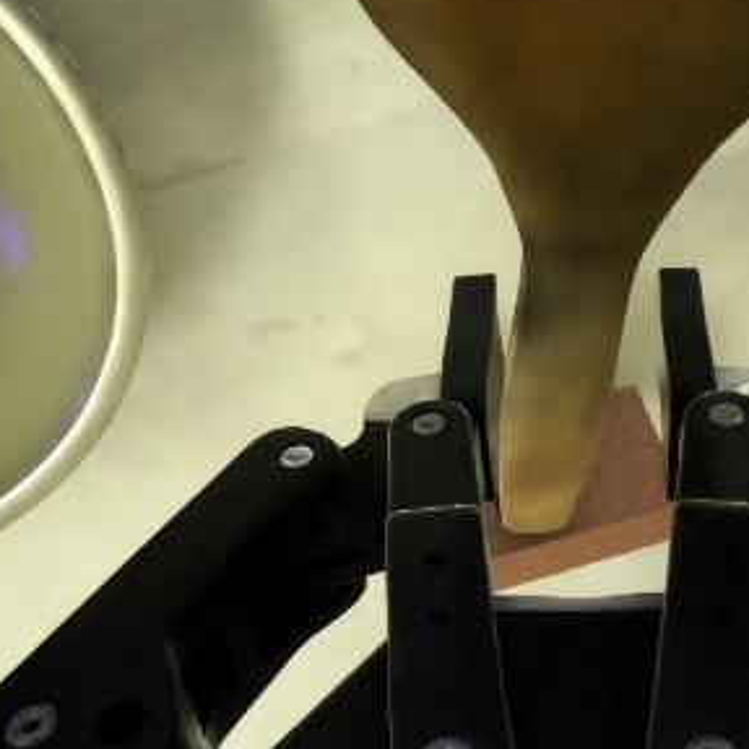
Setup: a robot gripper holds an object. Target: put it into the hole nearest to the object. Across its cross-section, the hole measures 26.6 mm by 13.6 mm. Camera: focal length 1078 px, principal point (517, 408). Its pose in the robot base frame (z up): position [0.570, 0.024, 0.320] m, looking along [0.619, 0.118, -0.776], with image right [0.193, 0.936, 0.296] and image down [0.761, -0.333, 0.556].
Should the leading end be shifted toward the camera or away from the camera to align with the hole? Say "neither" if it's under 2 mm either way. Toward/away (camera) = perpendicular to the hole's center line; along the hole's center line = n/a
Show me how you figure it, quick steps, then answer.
Leading end at (533, 519), hole at (537, 501)
Gap along the axis ≈ 2.1 mm
Pushed straight in, it lands at (533, 521)
Its miss has a component of 20.4 px toward the camera
Scale that way ≈ 2.87 px/mm
Offset = 20.4 / 2.87 = 7.1 mm
Answer: Away
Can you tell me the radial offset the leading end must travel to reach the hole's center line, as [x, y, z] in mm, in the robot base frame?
[-2.3, 3.5, -5.7]
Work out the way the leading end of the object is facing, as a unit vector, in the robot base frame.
[0.84, -0.03, -0.55]
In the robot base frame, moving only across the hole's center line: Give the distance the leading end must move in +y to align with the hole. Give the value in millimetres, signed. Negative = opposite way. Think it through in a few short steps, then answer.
Move right ≈ 0.2 mm, along [0.28, 0.88, 0.39]
Move away from the camera ≈ 7.1 mm, along [-0.33, 0.47, -0.82]
y: 0.2 × 0.88 + 7.1 × 0.47 = 3.5 mm
Answer: +3.5
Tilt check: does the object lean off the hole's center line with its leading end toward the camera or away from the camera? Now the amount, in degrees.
Away, 9°
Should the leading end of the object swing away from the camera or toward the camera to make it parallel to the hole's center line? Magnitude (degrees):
Toward, 9°
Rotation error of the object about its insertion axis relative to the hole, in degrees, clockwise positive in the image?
+15
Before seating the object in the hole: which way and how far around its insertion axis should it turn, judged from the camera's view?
counterclockwise 15°
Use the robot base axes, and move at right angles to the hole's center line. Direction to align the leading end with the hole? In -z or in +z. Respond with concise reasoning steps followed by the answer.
Move right ≈ 0.2 mm, along [0.28, 0.88, 0.39]
Move away from the camera ≈ 7.1 mm, along [-0.33, 0.47, -0.82]
z: 0.2 × 0.39 + 7.1 × -0.82 = -5.7 mm
Answer: -z
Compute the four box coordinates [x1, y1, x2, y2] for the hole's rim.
[493, 475, 579, 527]
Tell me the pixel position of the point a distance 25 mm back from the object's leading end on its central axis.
(537, 498)
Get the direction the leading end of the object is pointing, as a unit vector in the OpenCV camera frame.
[-0.03, 0.34, 0.94]
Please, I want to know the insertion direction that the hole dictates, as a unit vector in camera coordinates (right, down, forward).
[-0.04, 0.48, 0.87]
